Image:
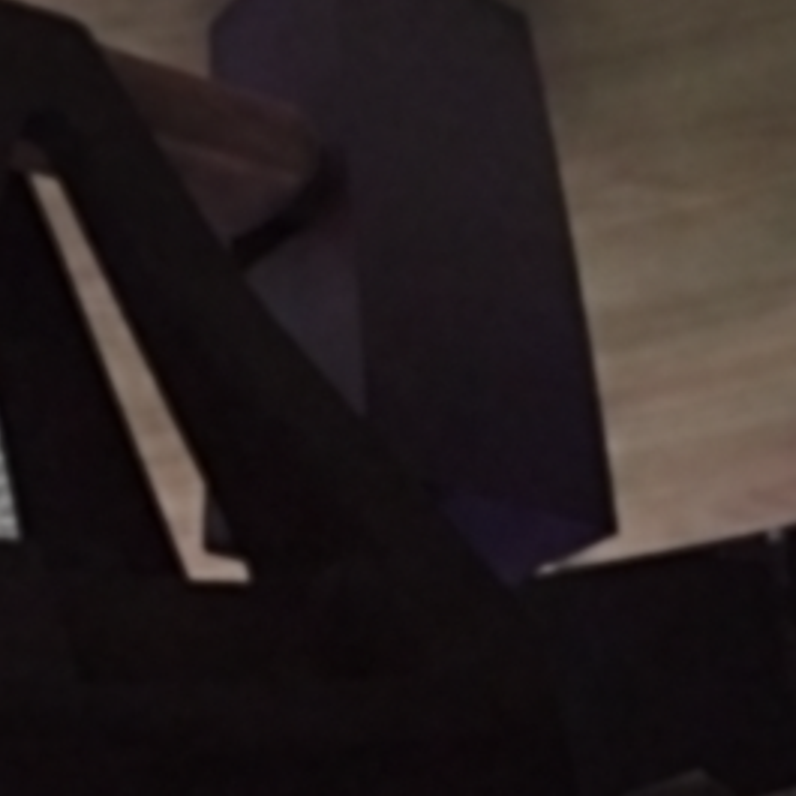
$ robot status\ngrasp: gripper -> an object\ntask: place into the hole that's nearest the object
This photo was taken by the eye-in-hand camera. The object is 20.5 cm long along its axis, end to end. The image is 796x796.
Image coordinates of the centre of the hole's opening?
(272, 210)
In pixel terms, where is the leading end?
(287, 179)
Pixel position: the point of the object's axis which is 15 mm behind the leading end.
(179, 144)
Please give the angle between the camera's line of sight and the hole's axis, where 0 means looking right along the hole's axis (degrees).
60.2°
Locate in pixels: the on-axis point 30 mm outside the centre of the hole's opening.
(52, 118)
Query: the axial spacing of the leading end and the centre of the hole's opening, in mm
2 mm
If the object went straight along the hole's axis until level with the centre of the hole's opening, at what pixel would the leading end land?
(299, 184)
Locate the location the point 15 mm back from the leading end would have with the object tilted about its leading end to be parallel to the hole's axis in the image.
(179, 132)
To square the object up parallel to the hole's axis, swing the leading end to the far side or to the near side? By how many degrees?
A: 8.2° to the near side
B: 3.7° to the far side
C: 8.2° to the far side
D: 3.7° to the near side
D
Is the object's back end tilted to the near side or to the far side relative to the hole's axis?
Near side
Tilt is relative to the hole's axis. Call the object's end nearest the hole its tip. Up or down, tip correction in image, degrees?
Down 4.7°
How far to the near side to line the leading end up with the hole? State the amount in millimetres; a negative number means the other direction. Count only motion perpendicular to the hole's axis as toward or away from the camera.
-3
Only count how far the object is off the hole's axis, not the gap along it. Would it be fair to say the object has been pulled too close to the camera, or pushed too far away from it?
pulled
